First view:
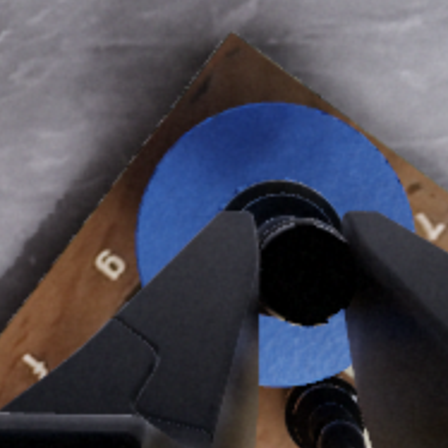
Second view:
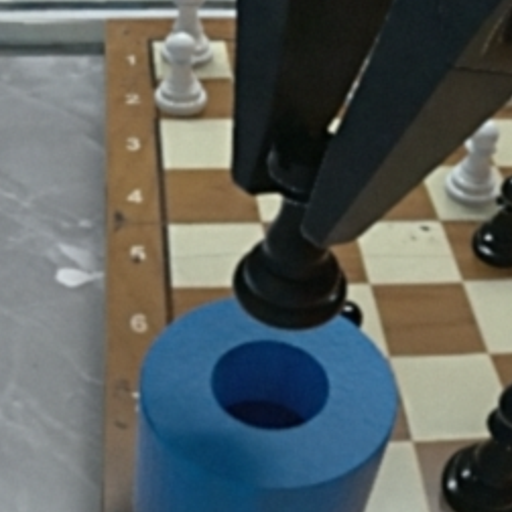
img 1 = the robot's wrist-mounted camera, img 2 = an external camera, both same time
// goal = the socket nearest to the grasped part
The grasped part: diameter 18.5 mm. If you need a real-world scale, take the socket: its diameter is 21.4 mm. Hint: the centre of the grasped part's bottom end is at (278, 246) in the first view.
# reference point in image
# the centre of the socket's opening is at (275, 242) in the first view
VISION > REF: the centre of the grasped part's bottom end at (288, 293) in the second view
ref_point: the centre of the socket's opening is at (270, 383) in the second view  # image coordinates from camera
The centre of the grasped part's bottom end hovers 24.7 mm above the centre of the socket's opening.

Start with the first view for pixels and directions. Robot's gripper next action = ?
Shift the grasped part 2.3 mm right and 1.9 mm toward the bottom of the picture. Then slide it straight in.
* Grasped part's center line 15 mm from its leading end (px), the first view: (291, 260)
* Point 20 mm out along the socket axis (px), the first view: (290, 256)
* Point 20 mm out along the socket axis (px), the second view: (283, 301)
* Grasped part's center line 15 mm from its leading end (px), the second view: (300, 219)
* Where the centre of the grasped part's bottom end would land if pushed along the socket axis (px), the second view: (271, 396)
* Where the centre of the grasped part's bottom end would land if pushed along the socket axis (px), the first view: (261, 230)

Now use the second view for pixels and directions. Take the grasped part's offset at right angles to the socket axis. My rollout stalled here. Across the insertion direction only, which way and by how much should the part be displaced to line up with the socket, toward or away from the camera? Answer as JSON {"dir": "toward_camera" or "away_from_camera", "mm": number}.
{"dir": "away_from_camera", "mm": 3.0}

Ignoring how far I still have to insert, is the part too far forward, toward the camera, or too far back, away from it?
It's too far forward.
